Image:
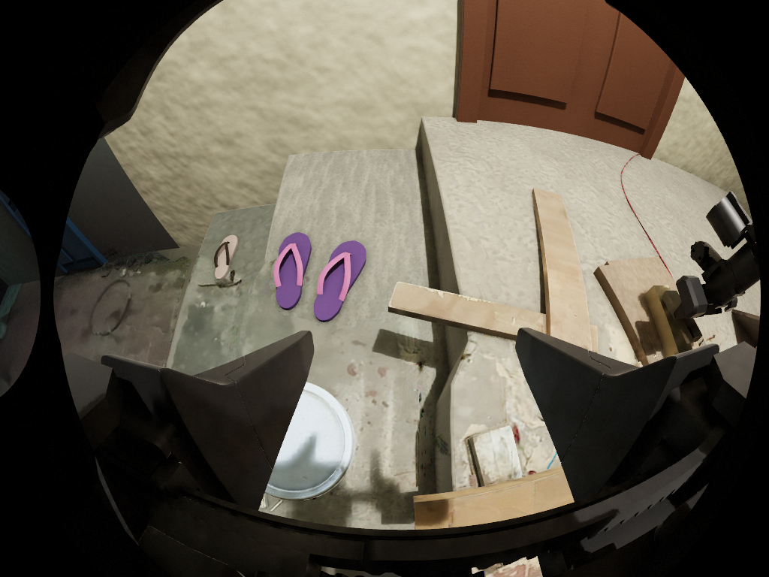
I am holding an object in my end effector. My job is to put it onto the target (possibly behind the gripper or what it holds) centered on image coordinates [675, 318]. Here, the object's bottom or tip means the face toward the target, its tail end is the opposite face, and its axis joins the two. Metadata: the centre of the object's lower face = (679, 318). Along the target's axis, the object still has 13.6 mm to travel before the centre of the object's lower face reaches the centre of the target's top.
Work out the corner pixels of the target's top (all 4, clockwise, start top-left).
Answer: (653, 285), (668, 284), (694, 352), (679, 357)

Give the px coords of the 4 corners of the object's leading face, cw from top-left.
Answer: (660, 296), (671, 296), (697, 341), (686, 344)

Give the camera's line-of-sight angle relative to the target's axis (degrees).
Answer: 59°

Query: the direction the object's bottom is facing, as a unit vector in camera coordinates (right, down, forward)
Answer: [0.07, 0.70, 0.71]

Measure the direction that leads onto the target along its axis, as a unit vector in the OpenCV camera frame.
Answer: [0.06, 0.54, 0.84]

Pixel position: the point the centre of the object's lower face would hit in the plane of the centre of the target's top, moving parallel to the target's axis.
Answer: (675, 322)

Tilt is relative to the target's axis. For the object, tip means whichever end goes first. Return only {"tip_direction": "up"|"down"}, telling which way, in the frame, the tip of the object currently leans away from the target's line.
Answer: {"tip_direction": "down"}

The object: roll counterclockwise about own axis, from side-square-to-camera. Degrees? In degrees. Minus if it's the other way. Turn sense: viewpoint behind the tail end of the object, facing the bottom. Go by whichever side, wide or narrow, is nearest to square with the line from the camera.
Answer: -21

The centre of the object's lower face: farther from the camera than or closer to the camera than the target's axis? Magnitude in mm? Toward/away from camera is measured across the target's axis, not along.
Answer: Can't tell exactly from this view: probably between 20.0 mm closer and 3.0 mm closer. I'd look again from closer, or from another side.

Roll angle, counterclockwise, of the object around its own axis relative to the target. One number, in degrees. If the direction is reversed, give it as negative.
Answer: -1
